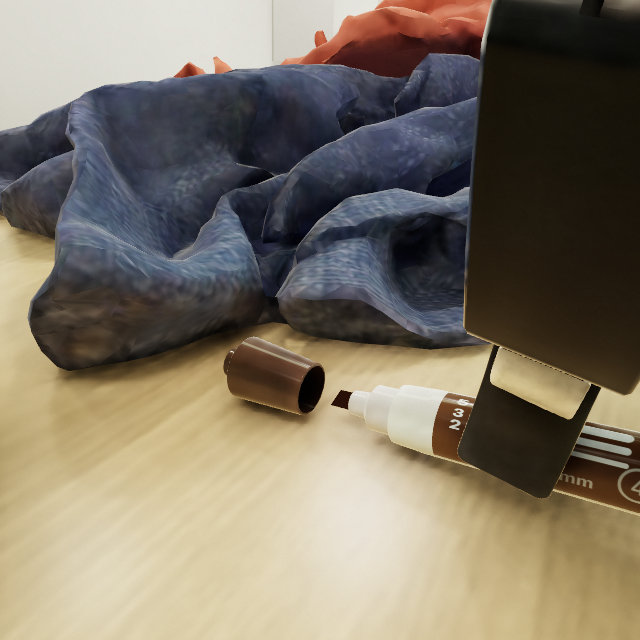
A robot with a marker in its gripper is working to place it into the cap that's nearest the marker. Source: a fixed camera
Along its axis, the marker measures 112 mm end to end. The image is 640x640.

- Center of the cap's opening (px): (311, 389)
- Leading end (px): (333, 398)
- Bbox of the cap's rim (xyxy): [298, 365, 324, 413]
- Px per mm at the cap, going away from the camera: 1.6
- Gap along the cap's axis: 5.7 mm
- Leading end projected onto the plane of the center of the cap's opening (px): (316, 392)
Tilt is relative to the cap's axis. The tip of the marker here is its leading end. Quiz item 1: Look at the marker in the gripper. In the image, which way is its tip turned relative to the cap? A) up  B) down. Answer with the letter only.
B
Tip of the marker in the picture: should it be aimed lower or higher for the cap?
higher
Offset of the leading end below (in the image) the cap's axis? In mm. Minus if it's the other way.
0.5
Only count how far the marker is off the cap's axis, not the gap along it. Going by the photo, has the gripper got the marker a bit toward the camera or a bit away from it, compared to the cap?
A bit away from the camera, 3.5 mm.
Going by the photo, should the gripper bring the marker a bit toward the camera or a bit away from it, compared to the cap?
A bit toward the camera, 3.5 mm.
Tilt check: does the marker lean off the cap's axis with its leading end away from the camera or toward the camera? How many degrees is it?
Away, 3.8 degrees
